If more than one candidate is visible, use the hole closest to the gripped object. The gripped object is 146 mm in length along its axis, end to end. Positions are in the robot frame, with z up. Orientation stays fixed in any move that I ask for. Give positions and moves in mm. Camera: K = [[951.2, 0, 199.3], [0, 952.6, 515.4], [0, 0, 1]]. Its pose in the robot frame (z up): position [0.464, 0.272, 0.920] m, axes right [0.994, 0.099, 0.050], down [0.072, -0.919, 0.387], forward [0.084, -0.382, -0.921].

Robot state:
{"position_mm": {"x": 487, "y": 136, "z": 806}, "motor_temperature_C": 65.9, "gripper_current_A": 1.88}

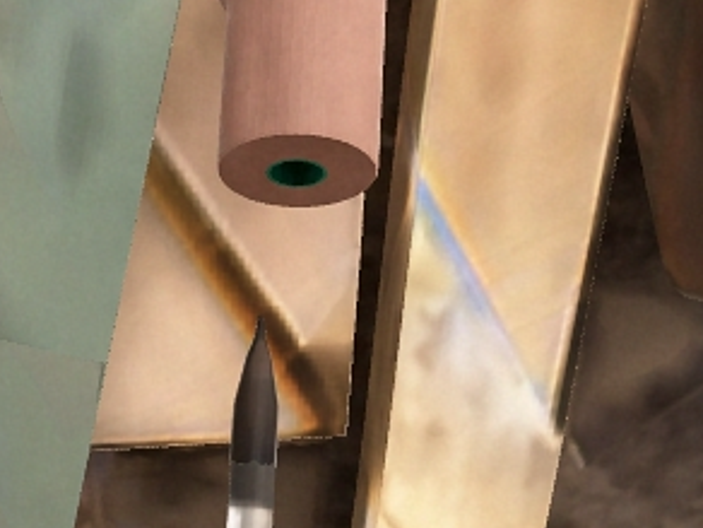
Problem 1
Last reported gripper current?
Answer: 1.88 A

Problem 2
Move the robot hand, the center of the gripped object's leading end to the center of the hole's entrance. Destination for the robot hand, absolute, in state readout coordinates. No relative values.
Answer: {"x": 491, "y": 158, "z": 798}

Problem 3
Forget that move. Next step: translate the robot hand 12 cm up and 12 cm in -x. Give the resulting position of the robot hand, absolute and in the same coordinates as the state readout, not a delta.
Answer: {"x": 367, "y": 136, "z": 926}
